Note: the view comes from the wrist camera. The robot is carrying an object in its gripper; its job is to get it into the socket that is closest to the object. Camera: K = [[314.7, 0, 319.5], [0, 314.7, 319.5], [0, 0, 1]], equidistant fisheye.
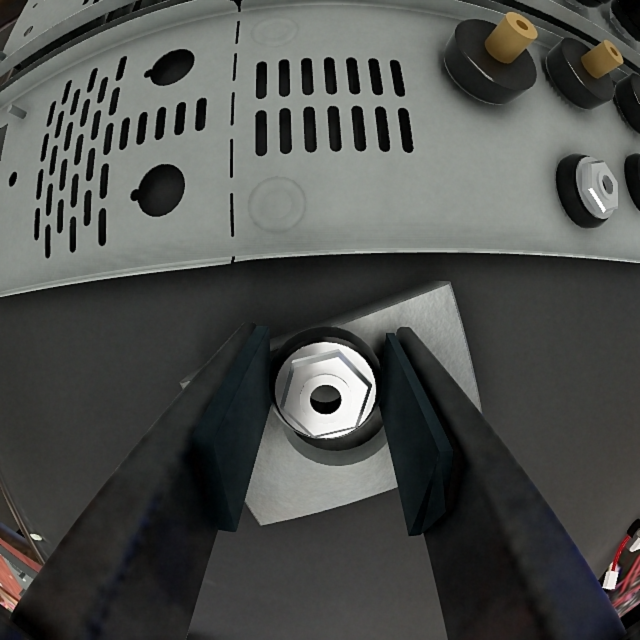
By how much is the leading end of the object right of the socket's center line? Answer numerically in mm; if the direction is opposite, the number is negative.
-3

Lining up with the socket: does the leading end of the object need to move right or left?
Right

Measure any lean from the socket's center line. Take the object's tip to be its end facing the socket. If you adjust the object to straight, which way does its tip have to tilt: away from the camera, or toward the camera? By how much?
Toward the camera, 4 degrees

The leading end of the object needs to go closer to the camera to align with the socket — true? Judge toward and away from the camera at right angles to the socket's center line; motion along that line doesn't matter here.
No

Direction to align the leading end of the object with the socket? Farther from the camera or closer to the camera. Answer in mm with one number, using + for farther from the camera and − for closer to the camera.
12
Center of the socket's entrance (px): (340, 417)
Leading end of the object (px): (325, 381)
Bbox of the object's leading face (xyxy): [269, 326, 380, 432]
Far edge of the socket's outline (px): (346, 465)
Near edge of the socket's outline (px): (332, 361)
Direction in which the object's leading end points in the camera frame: [0.00, -0.07, 1.00]
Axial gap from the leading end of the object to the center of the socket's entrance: 2 mm
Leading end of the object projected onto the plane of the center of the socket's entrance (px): (324, 379)
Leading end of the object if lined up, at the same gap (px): (340, 420)
